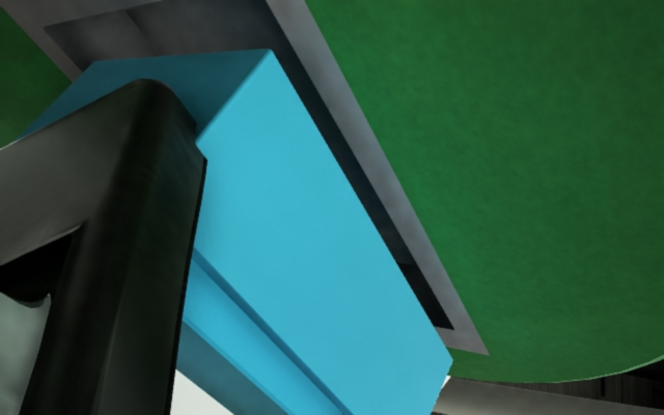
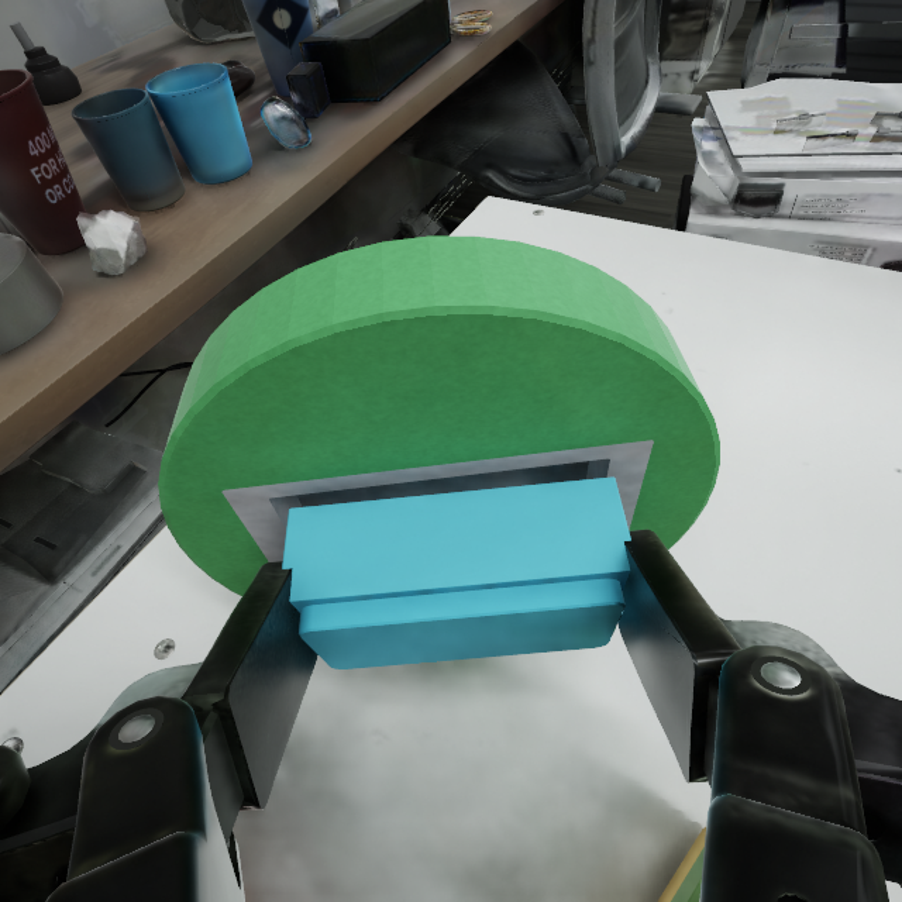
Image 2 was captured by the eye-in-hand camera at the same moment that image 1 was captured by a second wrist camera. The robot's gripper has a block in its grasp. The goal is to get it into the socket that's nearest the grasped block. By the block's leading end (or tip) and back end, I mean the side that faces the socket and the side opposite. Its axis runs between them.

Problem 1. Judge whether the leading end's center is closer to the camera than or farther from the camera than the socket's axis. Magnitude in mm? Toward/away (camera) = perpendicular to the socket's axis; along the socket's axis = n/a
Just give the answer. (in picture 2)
Closer, 4 mm
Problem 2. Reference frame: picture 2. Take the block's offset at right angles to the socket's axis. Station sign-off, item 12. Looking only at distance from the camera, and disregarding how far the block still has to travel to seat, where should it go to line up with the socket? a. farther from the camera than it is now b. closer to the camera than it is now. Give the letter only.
a
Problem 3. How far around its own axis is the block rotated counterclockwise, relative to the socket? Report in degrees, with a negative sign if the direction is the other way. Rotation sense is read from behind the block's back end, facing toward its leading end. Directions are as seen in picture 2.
0
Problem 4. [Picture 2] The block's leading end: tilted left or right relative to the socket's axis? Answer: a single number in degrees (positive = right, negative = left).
1
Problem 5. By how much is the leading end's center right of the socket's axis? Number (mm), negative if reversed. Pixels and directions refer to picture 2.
2
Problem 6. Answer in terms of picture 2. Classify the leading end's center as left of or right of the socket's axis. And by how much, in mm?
Right, 2 mm
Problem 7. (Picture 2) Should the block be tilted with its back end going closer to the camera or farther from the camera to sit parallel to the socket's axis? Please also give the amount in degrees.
Closer, 5°
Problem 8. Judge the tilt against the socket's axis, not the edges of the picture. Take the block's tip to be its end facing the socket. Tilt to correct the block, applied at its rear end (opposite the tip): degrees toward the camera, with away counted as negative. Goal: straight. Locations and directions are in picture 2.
5°
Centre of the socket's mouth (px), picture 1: [277, 200]
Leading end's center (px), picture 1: [297, 230]
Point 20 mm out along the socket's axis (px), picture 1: [213, 314]
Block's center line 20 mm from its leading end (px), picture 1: [222, 347]
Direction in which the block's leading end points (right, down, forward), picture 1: [0.47, -0.76, 0.45]
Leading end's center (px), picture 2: [456, 529]
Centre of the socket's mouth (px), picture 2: [447, 527]
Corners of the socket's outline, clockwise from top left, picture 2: [268, 498], [610, 458], [592, 551], [317, 583]
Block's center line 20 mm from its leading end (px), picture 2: [463, 621]
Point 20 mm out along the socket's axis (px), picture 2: [454, 611]
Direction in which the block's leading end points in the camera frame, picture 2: [-0.06, -0.82, 0.57]
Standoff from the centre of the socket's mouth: 4 mm
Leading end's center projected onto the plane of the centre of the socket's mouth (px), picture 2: [455, 516]
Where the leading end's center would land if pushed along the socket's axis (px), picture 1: [307, 210]
